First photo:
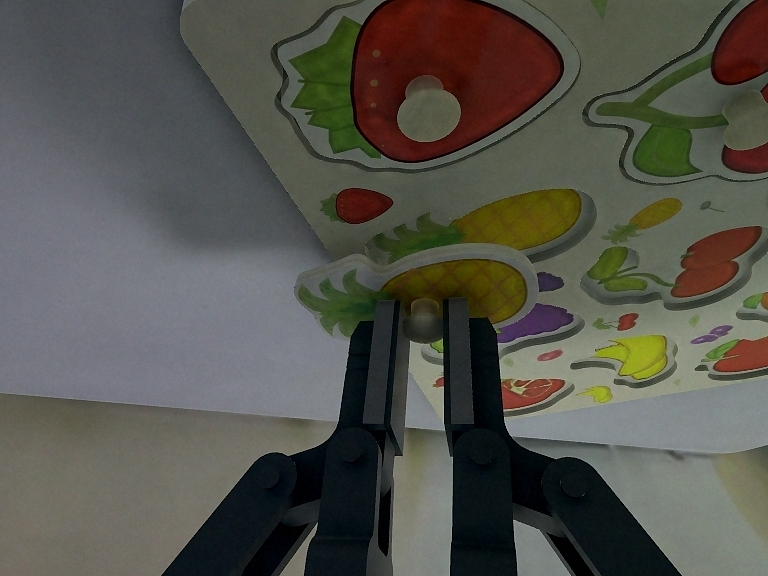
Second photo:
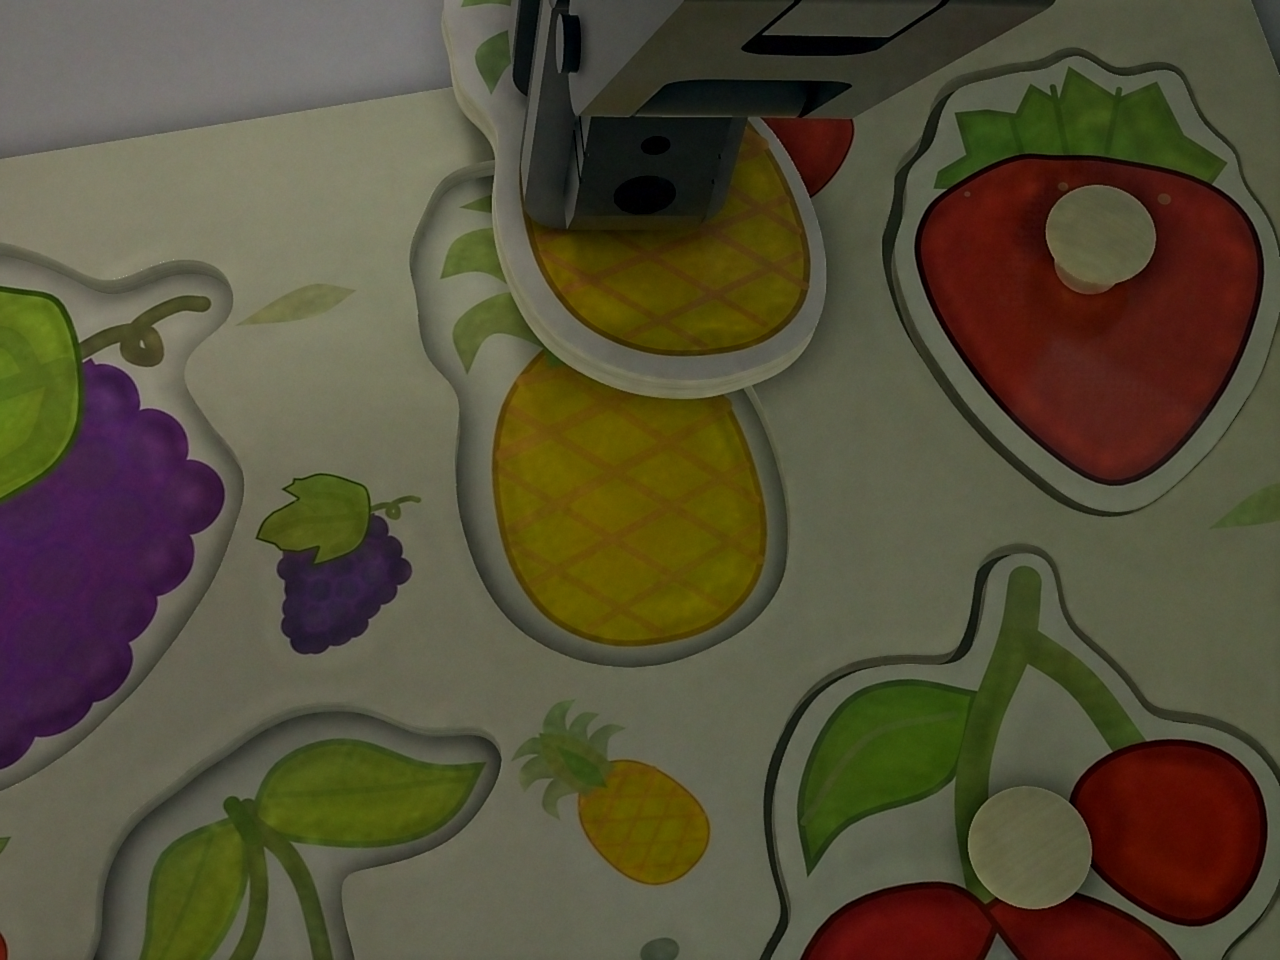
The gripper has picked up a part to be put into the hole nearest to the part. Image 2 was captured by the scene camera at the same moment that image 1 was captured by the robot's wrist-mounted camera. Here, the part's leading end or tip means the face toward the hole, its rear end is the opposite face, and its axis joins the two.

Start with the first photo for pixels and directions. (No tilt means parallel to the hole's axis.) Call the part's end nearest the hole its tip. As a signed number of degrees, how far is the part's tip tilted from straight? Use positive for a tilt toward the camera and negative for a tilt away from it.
-8.3°

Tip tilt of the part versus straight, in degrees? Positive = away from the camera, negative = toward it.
+8.3°

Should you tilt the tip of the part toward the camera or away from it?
toward

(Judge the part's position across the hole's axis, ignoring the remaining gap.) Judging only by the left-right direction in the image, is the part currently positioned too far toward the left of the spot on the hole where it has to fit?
Yes

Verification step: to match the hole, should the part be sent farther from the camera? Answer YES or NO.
YES

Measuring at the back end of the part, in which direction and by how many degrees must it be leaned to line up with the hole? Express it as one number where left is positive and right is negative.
-7.0°

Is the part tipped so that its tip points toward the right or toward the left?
Its tip points toward the right.

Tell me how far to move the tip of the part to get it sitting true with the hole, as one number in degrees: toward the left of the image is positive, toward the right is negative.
7.0°
